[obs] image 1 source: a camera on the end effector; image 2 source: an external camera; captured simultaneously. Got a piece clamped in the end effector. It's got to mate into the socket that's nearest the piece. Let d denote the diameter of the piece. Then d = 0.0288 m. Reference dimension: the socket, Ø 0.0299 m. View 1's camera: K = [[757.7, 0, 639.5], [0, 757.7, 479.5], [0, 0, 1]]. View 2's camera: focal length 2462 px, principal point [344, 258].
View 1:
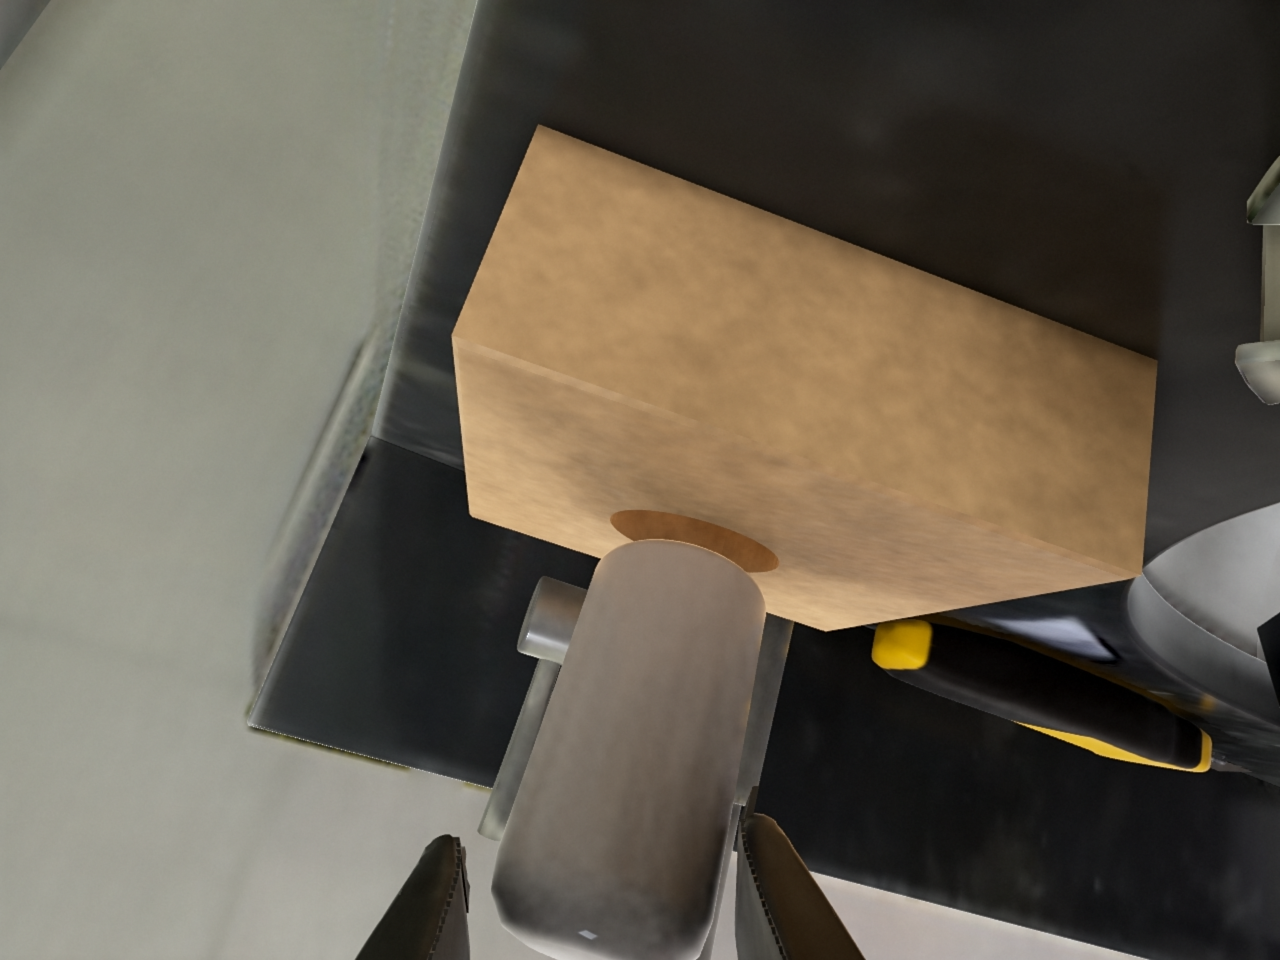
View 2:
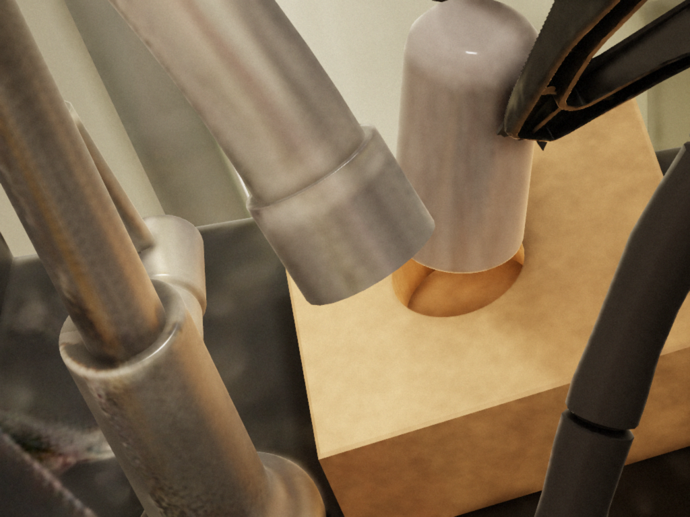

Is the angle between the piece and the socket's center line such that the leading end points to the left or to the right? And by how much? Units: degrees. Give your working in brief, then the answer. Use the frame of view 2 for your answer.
Leading end at [456, 235]
50 mm back along its center line: [475, 41]
If it were straight, that would be at [394, 64]
The difference has a component of 84.1 px to the right
At about 4.93 px/mm, that's 84.1 / 4.93 = 17.1 mm
Its rear end leans asin(17.1 / 50) = 20° that way, so its leading end points to the left
So: 20 degrees left
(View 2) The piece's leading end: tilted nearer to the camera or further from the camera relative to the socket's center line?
Nearer
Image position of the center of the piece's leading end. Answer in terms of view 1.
[681, 587]
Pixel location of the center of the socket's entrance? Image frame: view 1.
[693, 543]
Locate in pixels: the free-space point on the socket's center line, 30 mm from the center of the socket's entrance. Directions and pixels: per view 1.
[646, 718]
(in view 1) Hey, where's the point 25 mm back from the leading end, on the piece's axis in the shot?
[643, 729]
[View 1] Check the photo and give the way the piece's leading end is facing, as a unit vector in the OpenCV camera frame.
[0.25, -0.75, 0.61]
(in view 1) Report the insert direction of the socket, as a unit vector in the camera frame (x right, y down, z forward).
[0.27, -0.91, 0.31]
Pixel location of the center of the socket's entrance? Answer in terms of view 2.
[457, 266]
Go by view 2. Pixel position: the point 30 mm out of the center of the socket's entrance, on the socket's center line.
[421, 168]
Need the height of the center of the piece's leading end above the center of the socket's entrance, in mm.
8.3
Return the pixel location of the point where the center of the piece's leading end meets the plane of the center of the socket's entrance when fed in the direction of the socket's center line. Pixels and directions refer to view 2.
[466, 262]
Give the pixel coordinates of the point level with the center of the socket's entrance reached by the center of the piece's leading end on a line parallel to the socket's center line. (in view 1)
[693, 540]
